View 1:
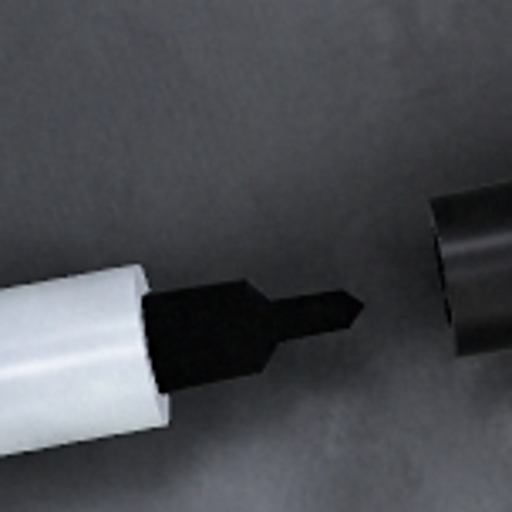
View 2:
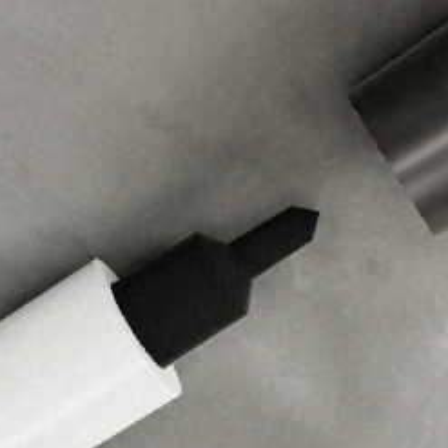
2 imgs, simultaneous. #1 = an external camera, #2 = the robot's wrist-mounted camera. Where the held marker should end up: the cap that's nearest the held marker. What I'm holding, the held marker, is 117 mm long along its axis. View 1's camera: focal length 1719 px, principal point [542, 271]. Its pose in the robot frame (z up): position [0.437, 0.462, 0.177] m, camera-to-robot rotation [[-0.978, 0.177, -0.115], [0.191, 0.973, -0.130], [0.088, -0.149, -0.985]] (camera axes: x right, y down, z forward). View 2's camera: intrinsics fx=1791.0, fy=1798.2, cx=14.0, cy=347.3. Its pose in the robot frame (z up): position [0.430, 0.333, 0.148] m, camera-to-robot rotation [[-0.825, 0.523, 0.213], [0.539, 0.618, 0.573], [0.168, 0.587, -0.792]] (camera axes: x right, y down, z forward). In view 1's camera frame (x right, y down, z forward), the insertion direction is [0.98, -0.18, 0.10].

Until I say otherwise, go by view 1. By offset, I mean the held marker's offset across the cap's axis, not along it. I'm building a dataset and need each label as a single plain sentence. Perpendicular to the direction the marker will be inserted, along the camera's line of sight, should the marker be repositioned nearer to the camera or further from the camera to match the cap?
It should be repositioned nearer to the camera.

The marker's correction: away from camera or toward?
Toward the camera.

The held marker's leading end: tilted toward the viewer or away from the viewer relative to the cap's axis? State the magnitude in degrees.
Away, 1 degree

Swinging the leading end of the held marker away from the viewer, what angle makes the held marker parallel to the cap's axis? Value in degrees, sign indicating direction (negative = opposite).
-1

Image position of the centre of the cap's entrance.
[442, 278]

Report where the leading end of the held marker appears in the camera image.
[365, 305]

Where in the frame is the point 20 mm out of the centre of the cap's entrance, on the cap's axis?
[240, 315]

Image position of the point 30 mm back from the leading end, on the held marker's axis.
[59, 361]

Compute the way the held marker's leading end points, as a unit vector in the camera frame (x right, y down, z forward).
[0.98, -0.18, 0.11]

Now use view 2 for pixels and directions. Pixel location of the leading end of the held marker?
[320, 211]

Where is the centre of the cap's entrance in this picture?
[390, 166]

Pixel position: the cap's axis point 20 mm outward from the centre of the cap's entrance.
[210, 278]

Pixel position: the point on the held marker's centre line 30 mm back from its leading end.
[62, 374]

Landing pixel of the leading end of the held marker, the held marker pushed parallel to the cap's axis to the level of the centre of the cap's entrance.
[390, 167]

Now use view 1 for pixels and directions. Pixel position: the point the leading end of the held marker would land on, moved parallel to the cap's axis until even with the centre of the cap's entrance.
[444, 290]
